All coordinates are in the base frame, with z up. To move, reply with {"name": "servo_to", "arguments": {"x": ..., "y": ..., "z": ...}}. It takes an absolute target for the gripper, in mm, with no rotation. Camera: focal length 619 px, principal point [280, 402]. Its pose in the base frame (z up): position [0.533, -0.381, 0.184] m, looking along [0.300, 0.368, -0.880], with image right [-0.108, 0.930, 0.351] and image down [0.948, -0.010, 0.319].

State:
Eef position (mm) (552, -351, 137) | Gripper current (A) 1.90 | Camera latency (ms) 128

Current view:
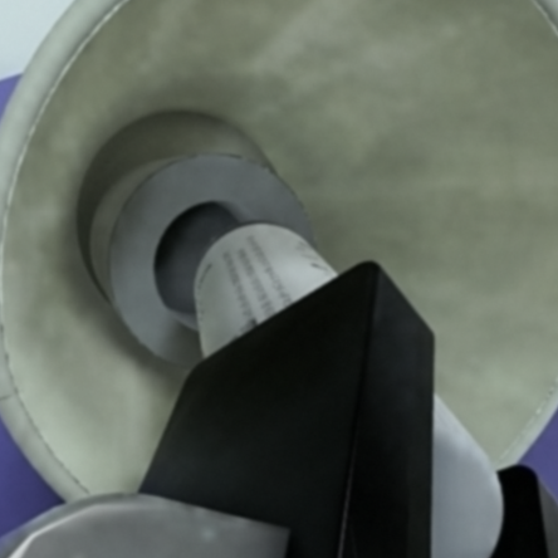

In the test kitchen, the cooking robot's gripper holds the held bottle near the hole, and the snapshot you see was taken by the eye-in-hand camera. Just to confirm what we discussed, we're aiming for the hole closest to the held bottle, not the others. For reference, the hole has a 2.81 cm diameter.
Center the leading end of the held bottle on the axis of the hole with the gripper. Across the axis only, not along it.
{"name": "servo_to", "arguments": {"x": 552, "y": -354, "z": 137}}
